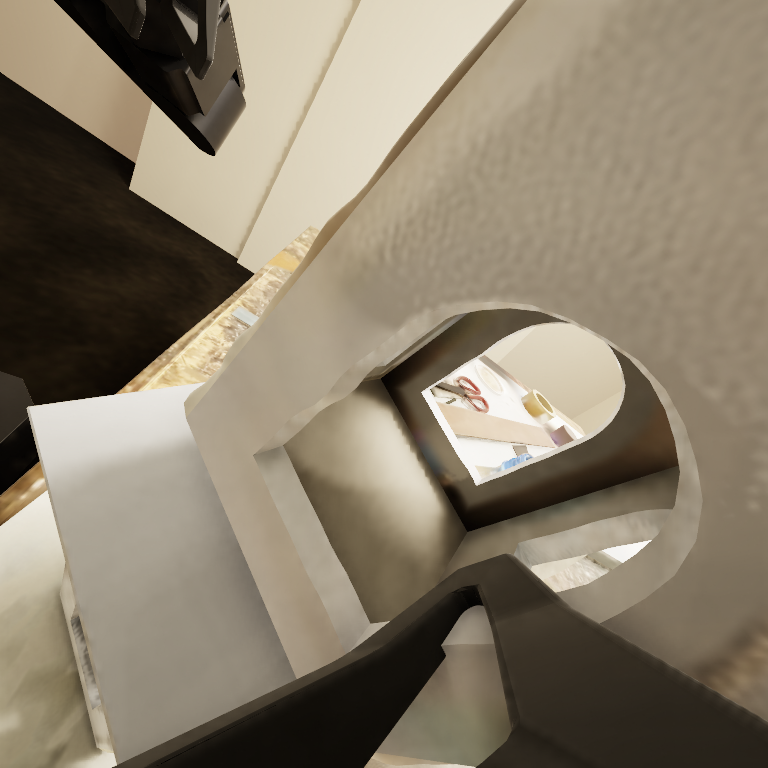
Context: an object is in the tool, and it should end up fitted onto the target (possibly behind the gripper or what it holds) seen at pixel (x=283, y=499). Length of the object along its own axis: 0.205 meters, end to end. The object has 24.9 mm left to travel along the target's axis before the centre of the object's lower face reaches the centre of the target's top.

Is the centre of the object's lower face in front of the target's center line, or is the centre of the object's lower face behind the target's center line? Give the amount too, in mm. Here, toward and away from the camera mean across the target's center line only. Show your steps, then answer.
Leading end at (365, 487), target at (283, 499)
Gap along the axis ≈ 24.9 mm
Pushed straight on, it lands at (332, 511)
Its miss has a component of 33.6 px away from the viewer
Scale that way ≈ 2.14 px/mm
Offset = 33.6 / 2.14 = 15.7 mm
Answer: behind, 15.7 mm
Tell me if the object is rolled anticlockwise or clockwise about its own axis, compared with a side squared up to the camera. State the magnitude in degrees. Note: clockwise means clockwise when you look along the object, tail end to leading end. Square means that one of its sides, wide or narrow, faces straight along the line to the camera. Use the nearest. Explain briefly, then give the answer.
Across its leading end, its midline runs from (306, 374) to (433, 619)
Square to the camera, that would run from (316, 374) to (427, 630)
So it's rolled about 6° anticlockwise
Answer: anticlockwise, 6°
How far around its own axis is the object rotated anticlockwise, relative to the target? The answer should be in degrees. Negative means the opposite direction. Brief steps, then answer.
Across its leading end, its midline runs from (306, 374) to (433, 619)
Matched to the target, that would run from (308, 374) to (432, 621)
So it's rolled about 1° anticlockwise
Answer: 1
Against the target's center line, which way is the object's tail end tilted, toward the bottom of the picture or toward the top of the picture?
down
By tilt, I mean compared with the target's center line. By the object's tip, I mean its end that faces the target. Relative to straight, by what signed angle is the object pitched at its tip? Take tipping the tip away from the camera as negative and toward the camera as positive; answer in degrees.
+2°
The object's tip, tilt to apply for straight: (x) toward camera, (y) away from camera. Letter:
y
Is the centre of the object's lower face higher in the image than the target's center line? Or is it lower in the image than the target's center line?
lower
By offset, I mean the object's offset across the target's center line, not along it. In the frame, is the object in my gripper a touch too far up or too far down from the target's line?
down
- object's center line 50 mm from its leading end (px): (472, 434)
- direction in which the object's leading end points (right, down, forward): [-0.70, 0.50, 0.51]
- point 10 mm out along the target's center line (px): (294, 489)
